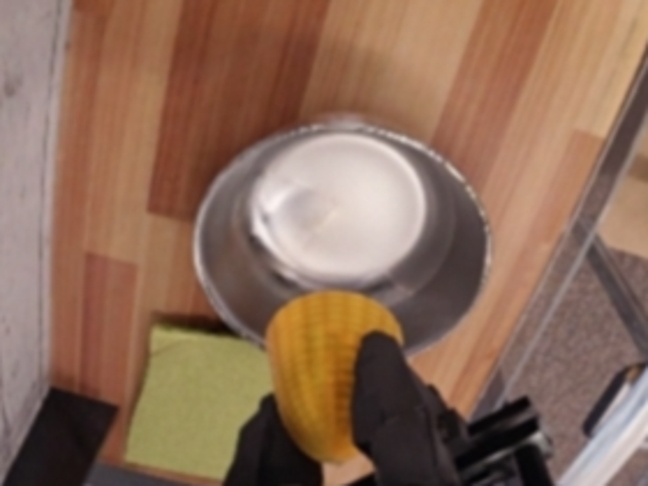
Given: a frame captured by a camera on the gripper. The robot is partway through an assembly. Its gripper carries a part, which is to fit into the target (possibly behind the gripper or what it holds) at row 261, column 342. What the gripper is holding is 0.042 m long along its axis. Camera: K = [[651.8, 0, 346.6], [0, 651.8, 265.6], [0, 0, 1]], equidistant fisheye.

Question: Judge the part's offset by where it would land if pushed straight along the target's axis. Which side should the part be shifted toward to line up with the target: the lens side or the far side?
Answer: the far side

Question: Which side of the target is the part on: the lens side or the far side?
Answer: the lens side
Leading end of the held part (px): (333, 345)
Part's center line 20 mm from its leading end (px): (333, 394)
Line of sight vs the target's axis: 31.0°
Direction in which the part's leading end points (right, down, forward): [-0.02, -0.57, 0.82]
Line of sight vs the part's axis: 41.5°
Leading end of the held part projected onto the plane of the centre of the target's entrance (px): (338, 233)
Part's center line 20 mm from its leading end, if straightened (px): (332, 391)
